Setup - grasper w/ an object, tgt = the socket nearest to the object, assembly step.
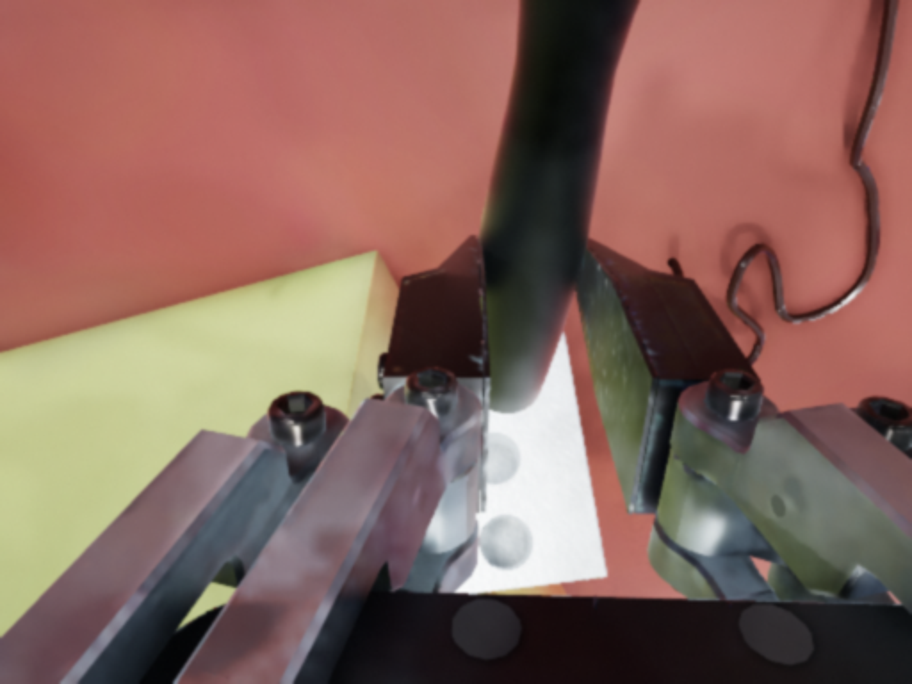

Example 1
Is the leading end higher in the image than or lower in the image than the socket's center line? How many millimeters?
7.9 mm higher
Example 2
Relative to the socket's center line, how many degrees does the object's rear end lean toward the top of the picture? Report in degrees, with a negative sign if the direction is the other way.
8
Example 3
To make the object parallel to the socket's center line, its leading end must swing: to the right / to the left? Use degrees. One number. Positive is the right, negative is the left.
2
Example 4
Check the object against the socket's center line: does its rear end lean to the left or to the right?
Right
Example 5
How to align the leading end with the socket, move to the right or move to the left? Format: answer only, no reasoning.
Left
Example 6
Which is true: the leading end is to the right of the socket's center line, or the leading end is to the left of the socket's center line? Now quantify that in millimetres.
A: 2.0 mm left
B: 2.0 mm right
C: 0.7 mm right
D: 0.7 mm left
B
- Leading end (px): [505, 380]
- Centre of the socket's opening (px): [494, 458]
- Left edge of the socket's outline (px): [468, 458]
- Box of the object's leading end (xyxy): [469, 346, 542, 415]
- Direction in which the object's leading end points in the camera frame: [0.00, 0.41, 0.91]
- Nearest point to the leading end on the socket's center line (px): [498, 409]
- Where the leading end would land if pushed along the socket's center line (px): [498, 438]
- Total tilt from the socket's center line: 8°
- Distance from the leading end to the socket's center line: 8.2 mm
